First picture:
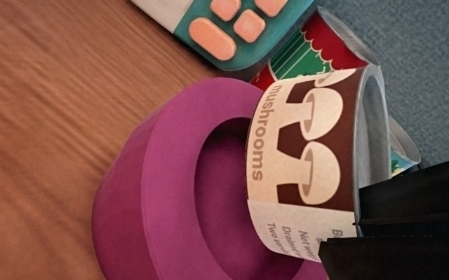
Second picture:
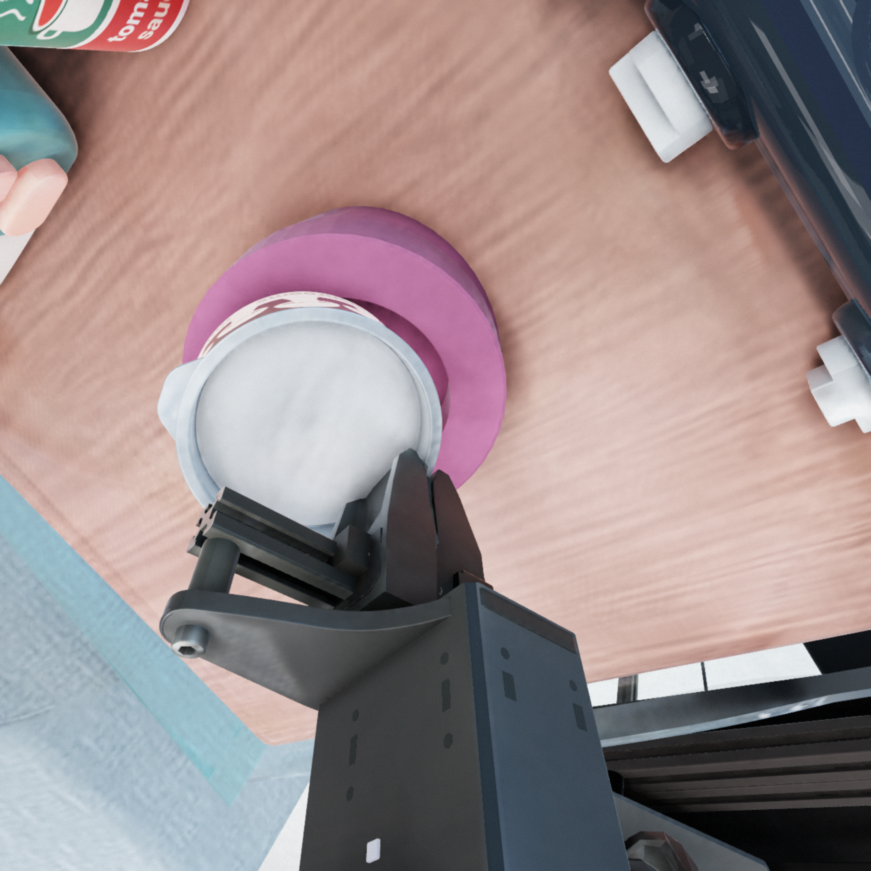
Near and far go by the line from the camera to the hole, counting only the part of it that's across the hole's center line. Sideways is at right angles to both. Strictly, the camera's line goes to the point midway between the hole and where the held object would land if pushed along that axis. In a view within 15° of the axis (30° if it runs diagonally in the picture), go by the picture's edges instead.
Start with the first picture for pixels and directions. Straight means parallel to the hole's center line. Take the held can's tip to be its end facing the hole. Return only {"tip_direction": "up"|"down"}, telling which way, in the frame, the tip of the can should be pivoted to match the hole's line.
{"tip_direction": "down"}
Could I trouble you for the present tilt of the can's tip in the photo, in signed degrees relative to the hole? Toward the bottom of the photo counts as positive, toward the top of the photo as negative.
-15°
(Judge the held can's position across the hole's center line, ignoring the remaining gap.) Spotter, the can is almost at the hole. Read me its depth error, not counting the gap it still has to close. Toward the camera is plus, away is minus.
-5.7 mm
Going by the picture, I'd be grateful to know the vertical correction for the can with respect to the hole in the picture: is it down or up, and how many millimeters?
Down, 9.9 mm
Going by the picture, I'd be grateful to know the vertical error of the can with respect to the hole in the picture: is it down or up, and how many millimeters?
Up, 9.9 mm
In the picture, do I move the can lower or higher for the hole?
Move it lower in the picture.
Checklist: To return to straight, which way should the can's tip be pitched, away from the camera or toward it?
The tip should be pitched 10° away from the camera.
